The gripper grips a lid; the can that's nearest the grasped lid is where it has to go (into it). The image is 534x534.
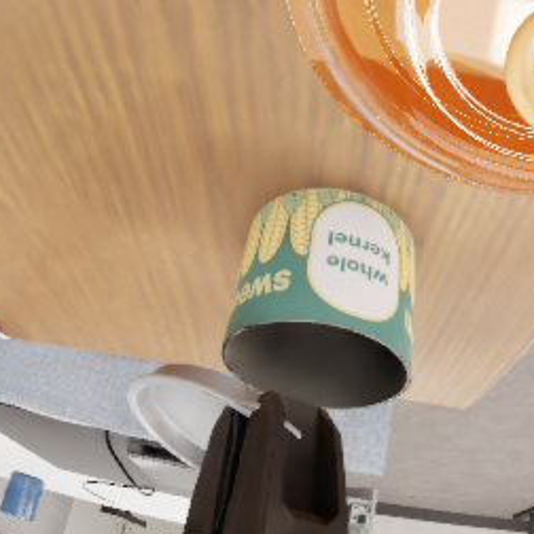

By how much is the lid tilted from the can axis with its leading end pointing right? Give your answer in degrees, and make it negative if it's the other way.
15
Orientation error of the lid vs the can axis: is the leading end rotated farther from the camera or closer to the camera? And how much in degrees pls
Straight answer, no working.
Farther, 8°
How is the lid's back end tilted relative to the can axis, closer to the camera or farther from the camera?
Closer
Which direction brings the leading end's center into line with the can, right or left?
Right
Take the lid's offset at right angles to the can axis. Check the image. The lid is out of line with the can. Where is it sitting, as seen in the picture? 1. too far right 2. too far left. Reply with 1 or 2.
2
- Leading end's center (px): [229, 424]
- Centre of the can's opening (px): [315, 370]
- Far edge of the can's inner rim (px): [303, 403]
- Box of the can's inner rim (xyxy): [226, 321, 406, 406]
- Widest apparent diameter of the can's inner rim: 183 px
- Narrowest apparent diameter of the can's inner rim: 81 px
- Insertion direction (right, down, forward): [0.22, -0.89, 0.39]
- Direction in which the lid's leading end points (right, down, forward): [0.47, -0.76, 0.46]
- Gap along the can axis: 24.3 mm
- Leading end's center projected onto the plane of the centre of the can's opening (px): [244, 357]
